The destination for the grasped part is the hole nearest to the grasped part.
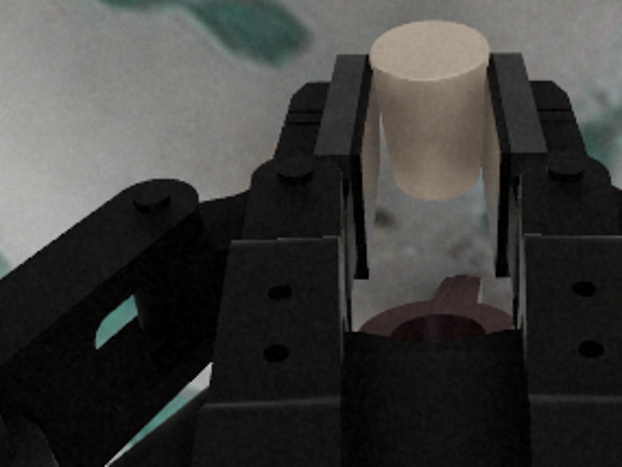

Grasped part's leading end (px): (436, 174)
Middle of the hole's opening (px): (437, 336)
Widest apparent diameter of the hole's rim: 96 px
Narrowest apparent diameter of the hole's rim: 45 px
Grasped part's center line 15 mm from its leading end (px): (432, 106)
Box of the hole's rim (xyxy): [389, 314, 485, 360]
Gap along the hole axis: 36 mm
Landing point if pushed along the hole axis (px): (447, 346)
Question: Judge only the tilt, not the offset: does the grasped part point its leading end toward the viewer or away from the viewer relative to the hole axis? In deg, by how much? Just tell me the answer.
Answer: 20.1° away
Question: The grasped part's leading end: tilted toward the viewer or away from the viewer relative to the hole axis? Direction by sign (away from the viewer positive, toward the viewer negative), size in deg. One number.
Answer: 20.1
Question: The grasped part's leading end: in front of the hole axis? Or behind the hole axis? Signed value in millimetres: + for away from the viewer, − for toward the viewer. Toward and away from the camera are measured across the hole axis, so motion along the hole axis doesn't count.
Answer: -5
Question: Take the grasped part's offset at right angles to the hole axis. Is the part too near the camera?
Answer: Yes
